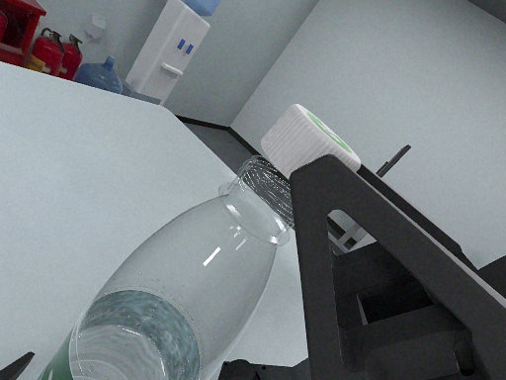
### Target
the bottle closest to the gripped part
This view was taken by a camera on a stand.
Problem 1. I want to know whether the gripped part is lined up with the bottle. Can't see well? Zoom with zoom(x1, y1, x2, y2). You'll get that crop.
zoom(220, 90, 360, 230)
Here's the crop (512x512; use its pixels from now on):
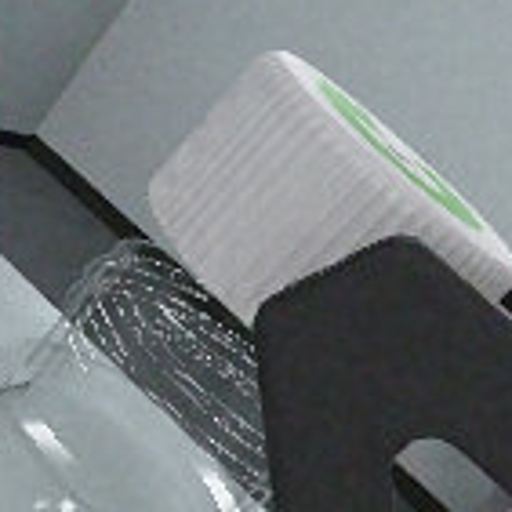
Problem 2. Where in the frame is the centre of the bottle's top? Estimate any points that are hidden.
(232, 325)
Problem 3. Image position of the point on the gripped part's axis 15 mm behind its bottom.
(383, 171)
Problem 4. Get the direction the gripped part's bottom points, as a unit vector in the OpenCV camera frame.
[-0.62, 0.69, 0.38]
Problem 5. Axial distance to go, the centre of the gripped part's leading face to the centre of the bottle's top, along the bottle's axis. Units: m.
0.0051 m
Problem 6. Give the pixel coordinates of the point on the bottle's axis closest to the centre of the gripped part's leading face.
(266, 285)
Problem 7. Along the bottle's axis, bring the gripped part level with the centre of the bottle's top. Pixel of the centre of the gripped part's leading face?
(240, 327)
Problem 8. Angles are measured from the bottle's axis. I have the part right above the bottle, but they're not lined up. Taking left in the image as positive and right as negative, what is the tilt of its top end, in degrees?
-3°
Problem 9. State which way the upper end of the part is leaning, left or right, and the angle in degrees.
Right, 3 degrees
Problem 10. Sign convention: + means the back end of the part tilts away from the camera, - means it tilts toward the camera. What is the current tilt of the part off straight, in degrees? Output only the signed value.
-4
